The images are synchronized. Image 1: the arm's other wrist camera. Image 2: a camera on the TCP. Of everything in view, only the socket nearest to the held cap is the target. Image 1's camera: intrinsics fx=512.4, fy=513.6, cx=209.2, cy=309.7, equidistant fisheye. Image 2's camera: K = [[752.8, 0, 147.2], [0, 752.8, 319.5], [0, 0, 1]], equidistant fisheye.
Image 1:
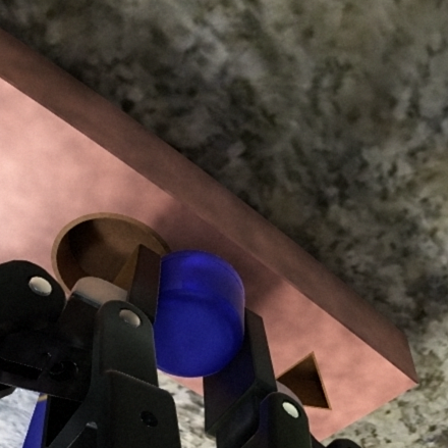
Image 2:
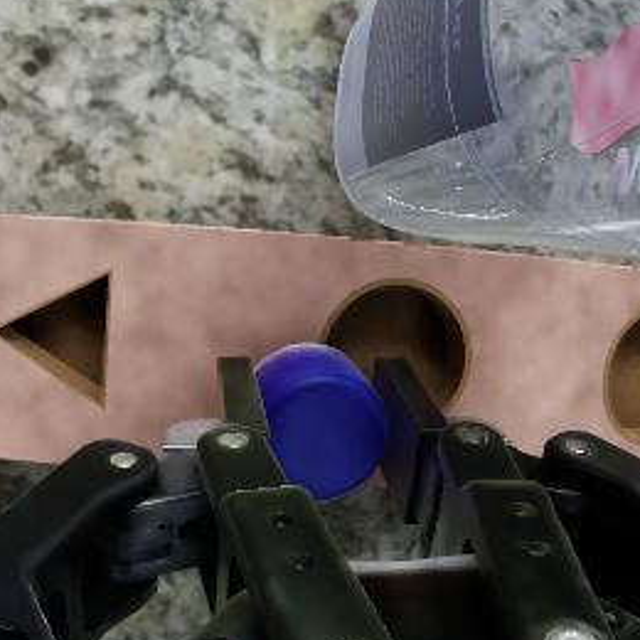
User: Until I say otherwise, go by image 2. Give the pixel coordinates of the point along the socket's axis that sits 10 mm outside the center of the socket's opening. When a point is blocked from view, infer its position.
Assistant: (407, 367)

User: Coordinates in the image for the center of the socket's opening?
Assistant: (396, 359)

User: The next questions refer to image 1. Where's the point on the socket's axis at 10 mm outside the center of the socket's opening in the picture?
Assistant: (105, 289)

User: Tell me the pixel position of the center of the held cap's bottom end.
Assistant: (192, 295)

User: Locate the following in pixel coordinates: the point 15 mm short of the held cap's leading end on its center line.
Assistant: (188, 325)

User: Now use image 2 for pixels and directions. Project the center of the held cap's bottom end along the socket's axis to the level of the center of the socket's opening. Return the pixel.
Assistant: (300, 401)

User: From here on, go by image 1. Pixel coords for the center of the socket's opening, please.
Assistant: (112, 268)

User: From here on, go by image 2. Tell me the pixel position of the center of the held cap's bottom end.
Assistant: (303, 406)

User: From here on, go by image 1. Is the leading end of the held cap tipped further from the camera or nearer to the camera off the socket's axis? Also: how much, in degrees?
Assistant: 7.5 deg further

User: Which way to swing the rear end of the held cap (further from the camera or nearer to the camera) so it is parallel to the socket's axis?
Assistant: further

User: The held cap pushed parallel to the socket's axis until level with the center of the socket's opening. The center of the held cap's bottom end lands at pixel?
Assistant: (194, 285)
